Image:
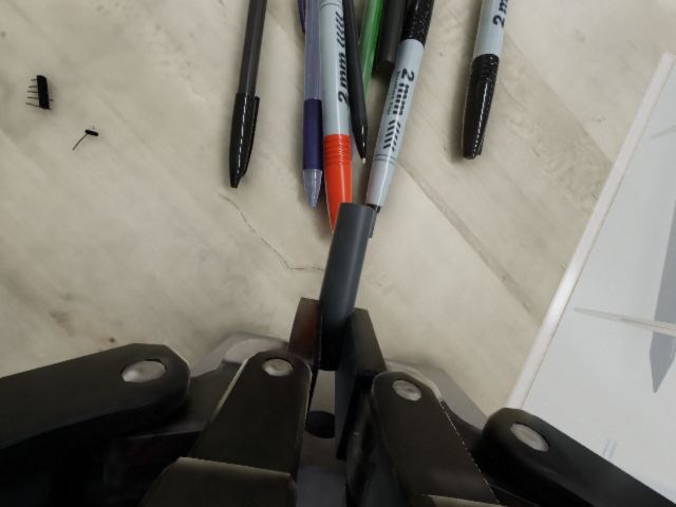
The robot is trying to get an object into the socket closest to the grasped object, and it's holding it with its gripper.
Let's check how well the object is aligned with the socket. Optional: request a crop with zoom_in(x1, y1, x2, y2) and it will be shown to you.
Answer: zoom_in(200, 180, 500, 480)
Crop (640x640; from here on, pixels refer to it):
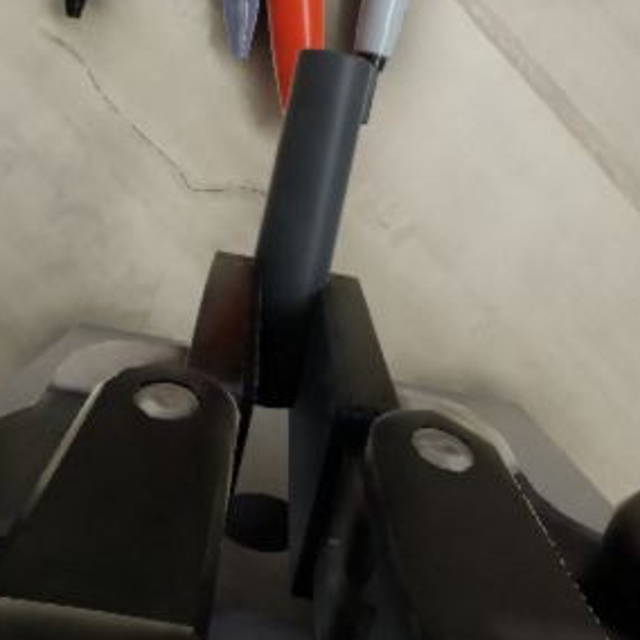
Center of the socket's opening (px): [261, 520]
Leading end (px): [264, 392]
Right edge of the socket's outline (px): [307, 529]
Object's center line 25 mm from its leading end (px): [300, 223]
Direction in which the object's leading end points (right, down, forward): [-0.21, 0.98, 0.00]
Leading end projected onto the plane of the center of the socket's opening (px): [245, 494]

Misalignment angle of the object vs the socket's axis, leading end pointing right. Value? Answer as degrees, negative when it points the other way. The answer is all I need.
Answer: -1

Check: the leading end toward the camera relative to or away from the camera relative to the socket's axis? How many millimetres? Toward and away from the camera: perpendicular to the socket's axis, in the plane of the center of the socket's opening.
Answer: 5.1 mm away

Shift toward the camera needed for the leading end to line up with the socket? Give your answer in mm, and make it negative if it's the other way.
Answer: 5.1
